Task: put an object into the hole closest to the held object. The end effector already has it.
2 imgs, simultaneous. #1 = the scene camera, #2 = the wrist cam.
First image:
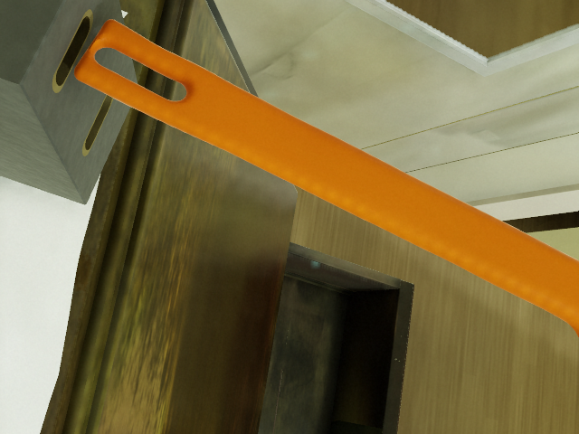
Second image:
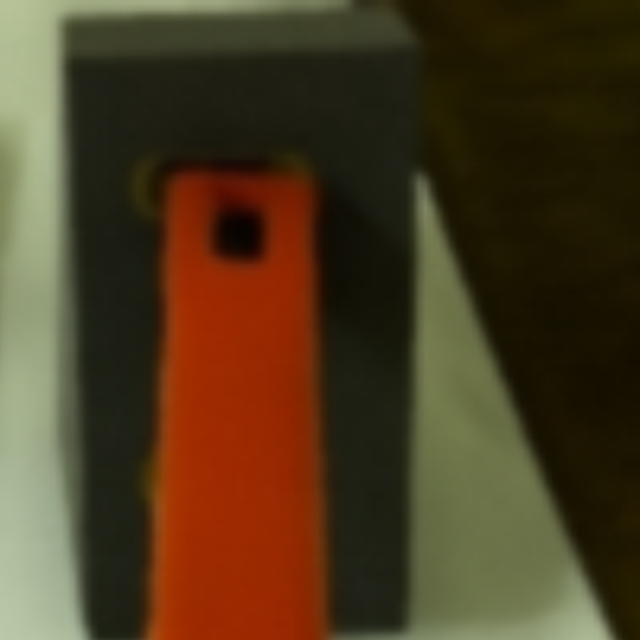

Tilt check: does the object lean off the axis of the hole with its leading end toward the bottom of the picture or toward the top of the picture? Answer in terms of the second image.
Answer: up

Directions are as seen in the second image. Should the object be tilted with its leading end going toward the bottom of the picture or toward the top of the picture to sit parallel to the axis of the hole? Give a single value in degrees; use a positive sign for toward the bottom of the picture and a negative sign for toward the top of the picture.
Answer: 10

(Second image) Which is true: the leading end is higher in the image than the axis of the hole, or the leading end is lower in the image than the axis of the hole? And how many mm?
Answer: higher, 0.5 mm

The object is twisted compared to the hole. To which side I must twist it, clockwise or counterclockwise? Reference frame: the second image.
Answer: Counterclockwise

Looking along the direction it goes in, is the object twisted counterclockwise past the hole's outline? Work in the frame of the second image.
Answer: No.

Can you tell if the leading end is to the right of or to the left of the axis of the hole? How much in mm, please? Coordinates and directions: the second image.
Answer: right, 2.7 mm

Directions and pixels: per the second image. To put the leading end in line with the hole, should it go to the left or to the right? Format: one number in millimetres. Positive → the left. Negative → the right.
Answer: 2.7
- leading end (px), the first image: (89, 46)
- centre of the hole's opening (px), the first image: (73, 51)
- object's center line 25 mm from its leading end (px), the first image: (166, 86)
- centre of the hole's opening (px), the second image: (222, 186)
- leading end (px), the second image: (242, 189)
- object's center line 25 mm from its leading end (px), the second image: (241, 260)
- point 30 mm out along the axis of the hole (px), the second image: (237, 236)
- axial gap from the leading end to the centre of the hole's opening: 3.8 mm
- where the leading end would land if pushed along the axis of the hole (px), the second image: (240, 183)
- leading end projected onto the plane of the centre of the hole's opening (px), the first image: (76, 42)

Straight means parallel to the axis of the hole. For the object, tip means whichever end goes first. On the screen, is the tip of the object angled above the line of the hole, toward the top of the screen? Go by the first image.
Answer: Yes

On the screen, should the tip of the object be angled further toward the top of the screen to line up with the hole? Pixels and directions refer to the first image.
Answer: No
